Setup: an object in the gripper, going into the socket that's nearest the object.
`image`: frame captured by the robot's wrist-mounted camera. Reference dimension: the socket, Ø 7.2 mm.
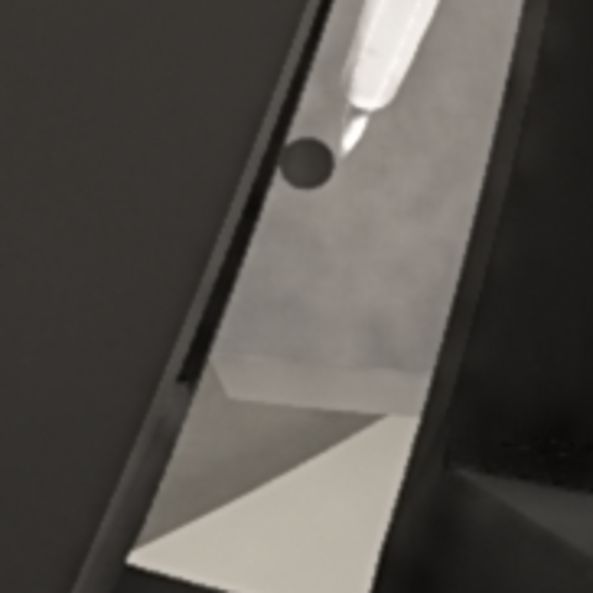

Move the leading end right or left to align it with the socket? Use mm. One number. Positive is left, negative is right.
4
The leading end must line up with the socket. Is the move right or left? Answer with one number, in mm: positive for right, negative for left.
-4
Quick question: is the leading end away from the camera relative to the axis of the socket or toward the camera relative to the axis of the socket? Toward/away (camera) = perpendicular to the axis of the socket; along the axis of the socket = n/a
Toward
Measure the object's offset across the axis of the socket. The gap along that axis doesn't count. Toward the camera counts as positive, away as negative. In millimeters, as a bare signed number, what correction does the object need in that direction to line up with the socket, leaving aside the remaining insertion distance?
-1
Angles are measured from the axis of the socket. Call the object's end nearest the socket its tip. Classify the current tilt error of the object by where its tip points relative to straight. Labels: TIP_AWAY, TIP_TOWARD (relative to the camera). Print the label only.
TIP_TOWARD
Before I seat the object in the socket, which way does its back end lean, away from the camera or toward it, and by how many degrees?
Away from the camera, by 4 degrees.
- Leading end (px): (345, 141)
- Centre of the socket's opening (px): (306, 163)
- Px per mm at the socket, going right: 7.8
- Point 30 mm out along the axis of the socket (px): (312, 82)
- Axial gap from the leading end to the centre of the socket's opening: 15 mm
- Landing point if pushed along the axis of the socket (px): (340, 177)
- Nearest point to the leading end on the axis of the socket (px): (309, 126)
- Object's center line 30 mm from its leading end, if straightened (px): (360, 44)
